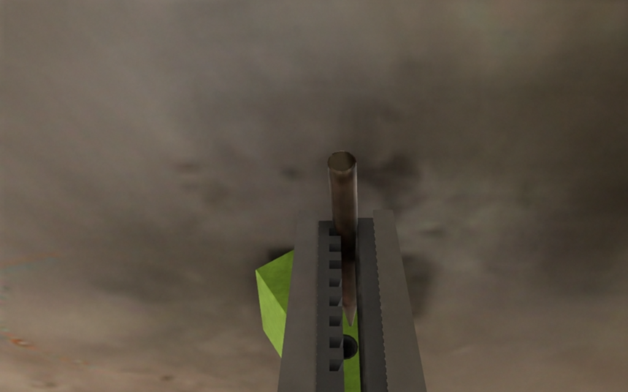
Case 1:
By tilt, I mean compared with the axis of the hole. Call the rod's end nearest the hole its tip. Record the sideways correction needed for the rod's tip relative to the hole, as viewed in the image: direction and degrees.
Left, 3°
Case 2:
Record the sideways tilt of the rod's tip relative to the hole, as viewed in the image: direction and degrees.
Right, 3°
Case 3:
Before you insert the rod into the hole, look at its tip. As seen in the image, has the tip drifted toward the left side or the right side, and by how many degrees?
The right side, 3 degrees
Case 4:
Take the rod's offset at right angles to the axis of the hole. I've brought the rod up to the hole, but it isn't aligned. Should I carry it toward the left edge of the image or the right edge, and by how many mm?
The left edge, 1 mm
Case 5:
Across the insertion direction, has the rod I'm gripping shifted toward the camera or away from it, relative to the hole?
It has shifted away from the camera.
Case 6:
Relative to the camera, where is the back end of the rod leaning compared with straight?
Toward the camera
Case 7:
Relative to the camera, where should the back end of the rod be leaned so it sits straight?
Away from the camera
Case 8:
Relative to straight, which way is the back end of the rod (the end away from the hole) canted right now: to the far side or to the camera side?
Camera side
